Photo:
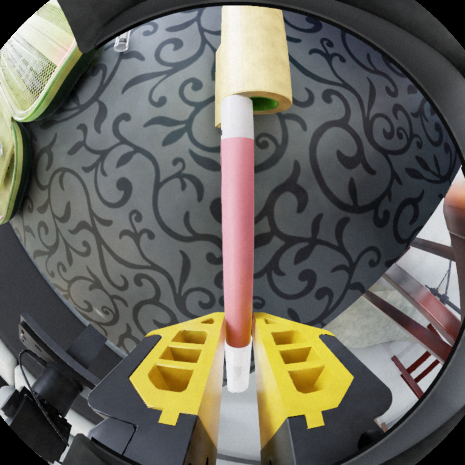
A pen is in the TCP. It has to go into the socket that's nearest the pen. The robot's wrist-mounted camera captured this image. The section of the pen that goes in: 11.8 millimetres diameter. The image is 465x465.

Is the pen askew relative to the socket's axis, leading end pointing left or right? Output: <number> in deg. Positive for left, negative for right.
0.4
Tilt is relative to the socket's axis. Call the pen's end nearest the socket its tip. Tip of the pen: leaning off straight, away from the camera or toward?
Away
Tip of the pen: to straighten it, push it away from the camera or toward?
Toward
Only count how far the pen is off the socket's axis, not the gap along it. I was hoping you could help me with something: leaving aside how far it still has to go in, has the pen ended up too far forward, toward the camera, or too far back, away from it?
forward
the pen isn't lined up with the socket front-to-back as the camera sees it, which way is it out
forward, toward the camera
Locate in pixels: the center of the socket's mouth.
(256, 104)
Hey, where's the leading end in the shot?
(236, 99)
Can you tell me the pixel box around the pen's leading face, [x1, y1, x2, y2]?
[221, 93, 252, 105]
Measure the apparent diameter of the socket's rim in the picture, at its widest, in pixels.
40 px
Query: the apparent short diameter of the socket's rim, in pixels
13 px
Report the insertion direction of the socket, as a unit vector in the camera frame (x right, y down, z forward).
[-0.01, -0.96, -0.27]
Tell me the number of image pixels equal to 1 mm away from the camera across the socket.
0.9
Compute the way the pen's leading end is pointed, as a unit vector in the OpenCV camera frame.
[-0.01, -0.97, -0.24]
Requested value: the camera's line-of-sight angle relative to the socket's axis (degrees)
69.5°
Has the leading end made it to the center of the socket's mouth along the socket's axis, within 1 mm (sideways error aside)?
Yes
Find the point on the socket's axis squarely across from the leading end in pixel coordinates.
(256, 105)
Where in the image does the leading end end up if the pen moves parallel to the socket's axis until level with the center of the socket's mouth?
(236, 99)
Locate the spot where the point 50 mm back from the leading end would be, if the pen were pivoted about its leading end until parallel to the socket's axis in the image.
(237, 233)
